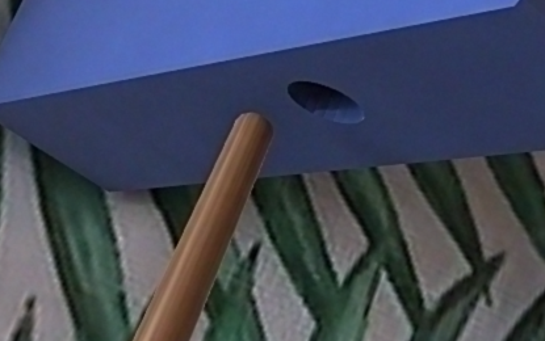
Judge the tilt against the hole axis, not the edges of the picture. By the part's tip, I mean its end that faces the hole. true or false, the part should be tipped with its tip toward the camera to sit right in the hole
true

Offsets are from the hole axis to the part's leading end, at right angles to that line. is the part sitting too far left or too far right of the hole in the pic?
too far left

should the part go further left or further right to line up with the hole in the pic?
further right
